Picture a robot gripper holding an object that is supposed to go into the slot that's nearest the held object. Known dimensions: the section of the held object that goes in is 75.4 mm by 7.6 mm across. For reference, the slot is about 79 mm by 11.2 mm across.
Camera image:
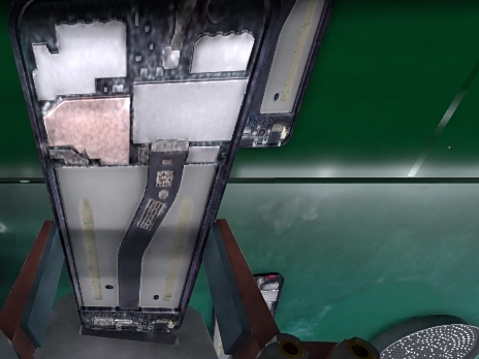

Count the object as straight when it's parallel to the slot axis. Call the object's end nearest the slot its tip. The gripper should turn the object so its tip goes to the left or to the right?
So the tip goes to the left.
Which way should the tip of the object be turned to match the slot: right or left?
Left
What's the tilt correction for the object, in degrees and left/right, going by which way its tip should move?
4° left
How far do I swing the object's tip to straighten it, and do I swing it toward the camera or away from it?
16°, toward the camera
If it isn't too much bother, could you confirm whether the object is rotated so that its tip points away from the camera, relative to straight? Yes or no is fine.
Yes
